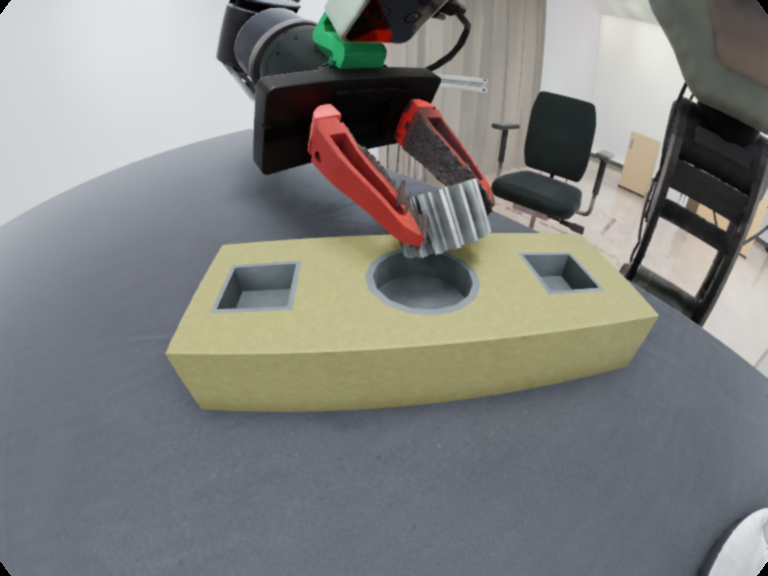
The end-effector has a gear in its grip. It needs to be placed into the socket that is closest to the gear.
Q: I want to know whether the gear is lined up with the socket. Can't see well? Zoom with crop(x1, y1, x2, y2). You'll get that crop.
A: crop(340, 90, 600, 350)
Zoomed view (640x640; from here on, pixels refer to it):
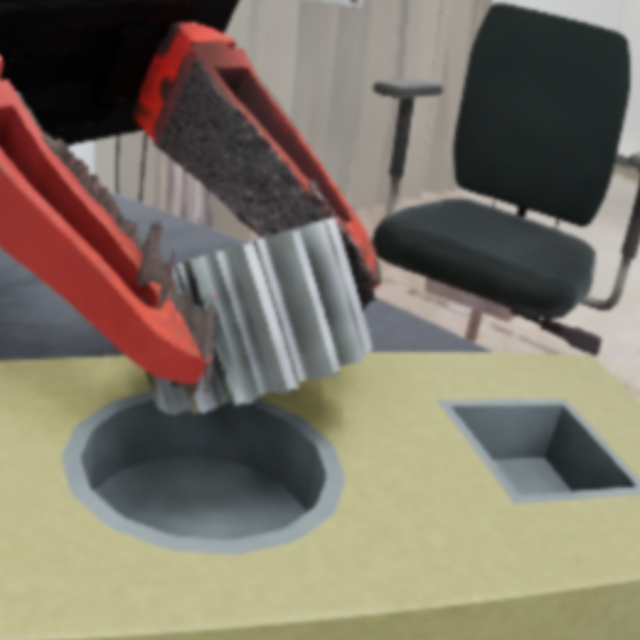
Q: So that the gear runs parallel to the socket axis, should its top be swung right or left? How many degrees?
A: right, 23 degrees
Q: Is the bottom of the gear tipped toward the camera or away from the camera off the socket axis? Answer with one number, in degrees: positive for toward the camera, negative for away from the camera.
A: +19
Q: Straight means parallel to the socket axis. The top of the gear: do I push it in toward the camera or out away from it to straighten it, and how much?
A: In toward the camera, 19 degrees
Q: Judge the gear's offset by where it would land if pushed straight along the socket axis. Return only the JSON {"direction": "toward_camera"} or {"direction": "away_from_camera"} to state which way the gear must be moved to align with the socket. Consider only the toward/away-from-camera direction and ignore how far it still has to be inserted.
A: {"direction": "toward_camera"}
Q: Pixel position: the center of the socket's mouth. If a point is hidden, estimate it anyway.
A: (204, 459)
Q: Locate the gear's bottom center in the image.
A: (264, 377)
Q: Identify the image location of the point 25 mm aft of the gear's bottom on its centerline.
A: (225, 250)
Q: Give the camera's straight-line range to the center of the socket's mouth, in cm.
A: 14.7 cm
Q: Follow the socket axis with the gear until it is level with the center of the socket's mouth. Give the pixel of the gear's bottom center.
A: (258, 427)
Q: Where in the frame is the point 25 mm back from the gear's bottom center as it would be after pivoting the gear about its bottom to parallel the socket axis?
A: (279, 253)
